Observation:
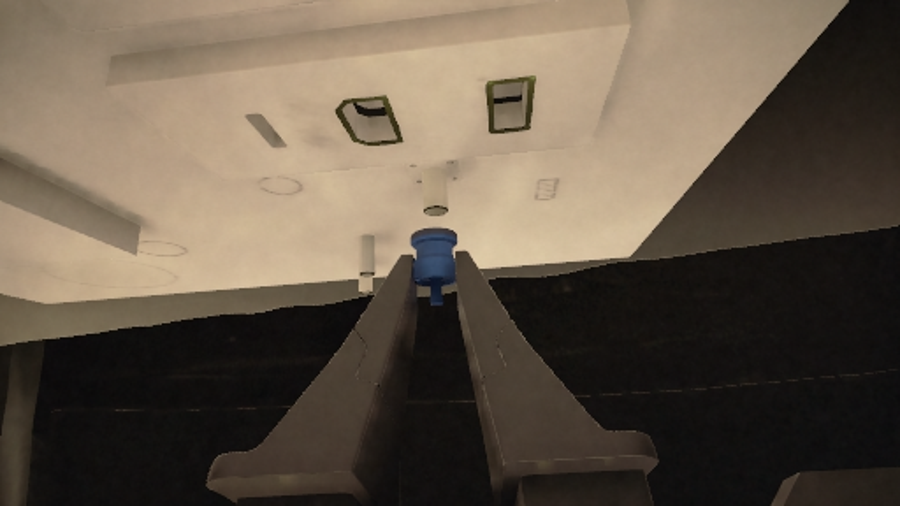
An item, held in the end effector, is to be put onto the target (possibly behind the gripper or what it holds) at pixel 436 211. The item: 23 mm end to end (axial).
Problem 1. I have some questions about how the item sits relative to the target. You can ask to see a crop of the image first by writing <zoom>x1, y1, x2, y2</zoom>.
<zoom>320, 160, 510, 350</zoom>
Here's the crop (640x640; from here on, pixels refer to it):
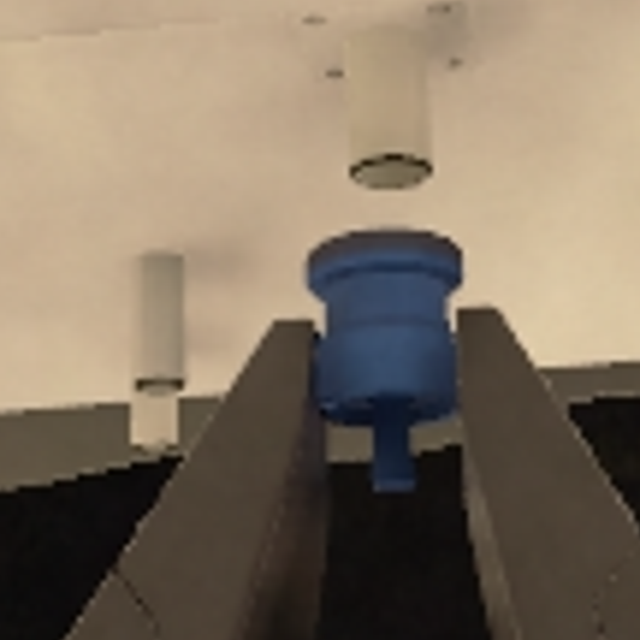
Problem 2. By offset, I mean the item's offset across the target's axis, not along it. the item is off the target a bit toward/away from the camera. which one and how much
toward, 11.0 mm
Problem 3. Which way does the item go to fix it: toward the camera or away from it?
Away from the camera, 11.0 mm.
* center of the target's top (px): (391, 175)
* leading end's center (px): (383, 252)
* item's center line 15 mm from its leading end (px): (390, 407)
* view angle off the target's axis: 68°
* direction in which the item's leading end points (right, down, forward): [-0.05, -0.95, 0.31]
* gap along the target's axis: 12.2 mm
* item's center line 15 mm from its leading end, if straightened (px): (391, 407)
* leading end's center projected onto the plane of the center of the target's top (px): (378, 132)
